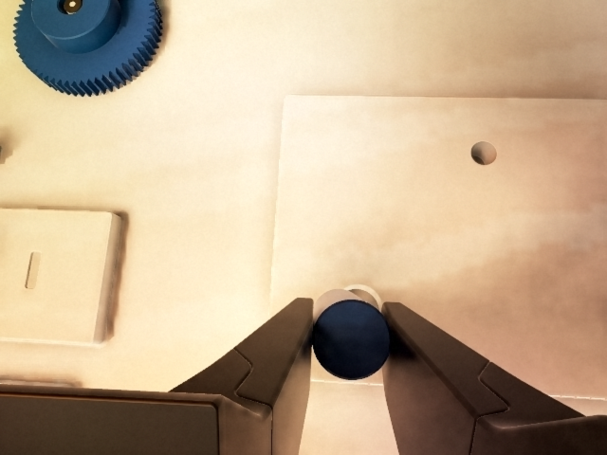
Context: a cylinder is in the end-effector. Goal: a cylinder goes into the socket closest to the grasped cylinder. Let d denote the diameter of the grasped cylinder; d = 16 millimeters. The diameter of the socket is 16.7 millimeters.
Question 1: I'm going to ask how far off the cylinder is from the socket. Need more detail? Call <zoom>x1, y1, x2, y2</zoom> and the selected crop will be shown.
<zoom>250, 230, 390, 370</zoom>
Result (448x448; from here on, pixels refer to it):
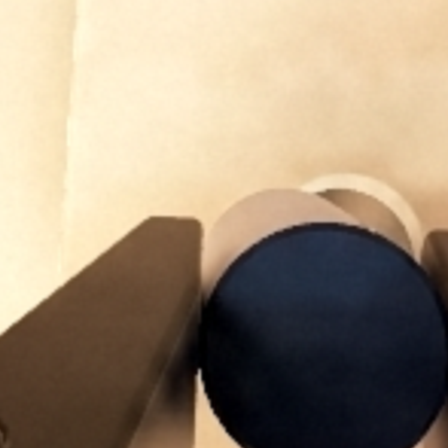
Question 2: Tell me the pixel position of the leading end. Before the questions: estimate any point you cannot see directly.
[283, 273]
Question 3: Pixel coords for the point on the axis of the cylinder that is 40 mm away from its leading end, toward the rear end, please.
[315, 332]
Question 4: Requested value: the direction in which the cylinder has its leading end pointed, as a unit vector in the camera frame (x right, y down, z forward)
[0.02, 0.09, 1.00]
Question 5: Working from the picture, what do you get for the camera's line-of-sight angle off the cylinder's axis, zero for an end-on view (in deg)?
6°
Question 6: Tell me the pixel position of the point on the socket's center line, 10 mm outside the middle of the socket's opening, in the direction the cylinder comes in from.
[350, 248]
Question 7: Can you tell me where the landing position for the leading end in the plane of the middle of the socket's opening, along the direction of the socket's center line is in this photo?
[283, 281]
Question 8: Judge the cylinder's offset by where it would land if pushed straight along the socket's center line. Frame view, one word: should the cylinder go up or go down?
up
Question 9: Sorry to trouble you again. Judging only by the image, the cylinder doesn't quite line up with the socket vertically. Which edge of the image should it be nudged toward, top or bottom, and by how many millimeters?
Top, 3 mm
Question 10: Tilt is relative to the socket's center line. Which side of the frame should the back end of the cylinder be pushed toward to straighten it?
Left
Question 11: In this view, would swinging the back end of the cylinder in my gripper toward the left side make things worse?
No
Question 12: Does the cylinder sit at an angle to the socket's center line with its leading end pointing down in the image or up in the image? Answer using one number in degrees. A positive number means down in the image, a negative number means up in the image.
-8
